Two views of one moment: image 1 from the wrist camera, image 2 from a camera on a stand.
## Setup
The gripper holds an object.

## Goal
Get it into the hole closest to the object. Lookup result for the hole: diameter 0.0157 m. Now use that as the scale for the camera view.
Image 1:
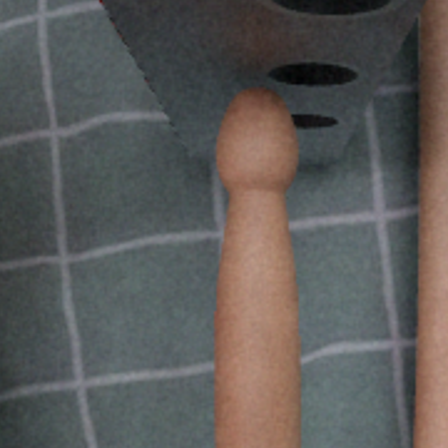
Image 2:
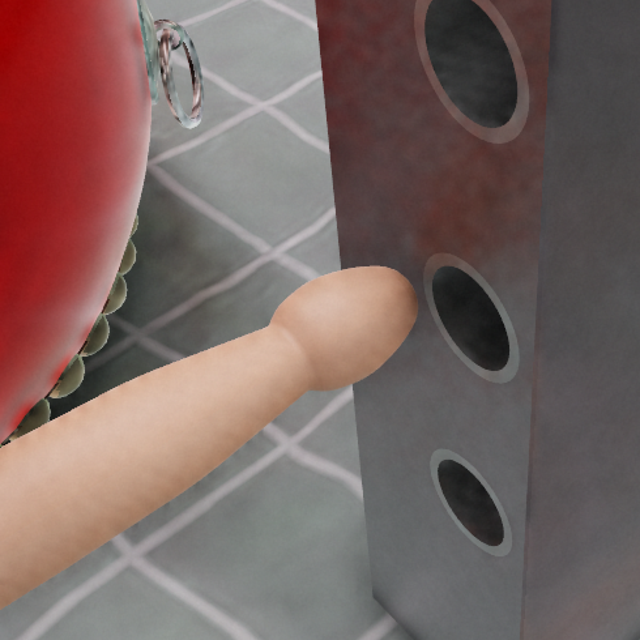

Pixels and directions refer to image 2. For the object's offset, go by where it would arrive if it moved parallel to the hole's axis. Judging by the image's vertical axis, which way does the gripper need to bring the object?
Down
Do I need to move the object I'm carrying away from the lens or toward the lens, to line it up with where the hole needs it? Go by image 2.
I need to move it toward the lens.
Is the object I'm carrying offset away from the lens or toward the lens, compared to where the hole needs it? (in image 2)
It's offset away from the lens.
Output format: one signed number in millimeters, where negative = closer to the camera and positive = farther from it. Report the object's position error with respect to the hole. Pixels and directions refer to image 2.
6
